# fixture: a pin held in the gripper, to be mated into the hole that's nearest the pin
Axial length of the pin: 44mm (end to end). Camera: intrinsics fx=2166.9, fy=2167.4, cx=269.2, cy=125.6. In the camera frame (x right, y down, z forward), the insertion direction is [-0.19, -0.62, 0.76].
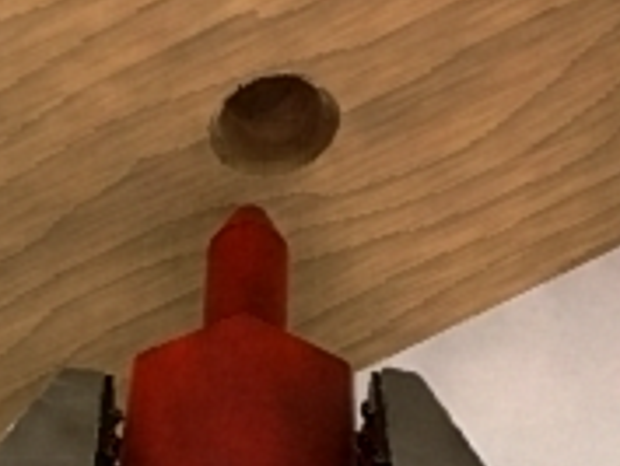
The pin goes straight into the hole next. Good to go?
No. Swing the pin's rear end 11.3° to the right and 5.0° further from the camera, pivoting on its leading end. Move the pin 4.1 mm to the right and 7.9 mm nearer to the camera. Then slide it straight in.

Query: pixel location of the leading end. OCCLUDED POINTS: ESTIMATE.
(250,217)

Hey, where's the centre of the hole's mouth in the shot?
(273,125)

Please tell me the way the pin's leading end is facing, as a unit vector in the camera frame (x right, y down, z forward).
[0.02, -0.60, 0.80]

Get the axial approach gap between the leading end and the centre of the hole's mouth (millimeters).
1.4 mm

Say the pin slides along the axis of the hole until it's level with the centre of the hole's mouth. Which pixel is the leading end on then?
(247,206)
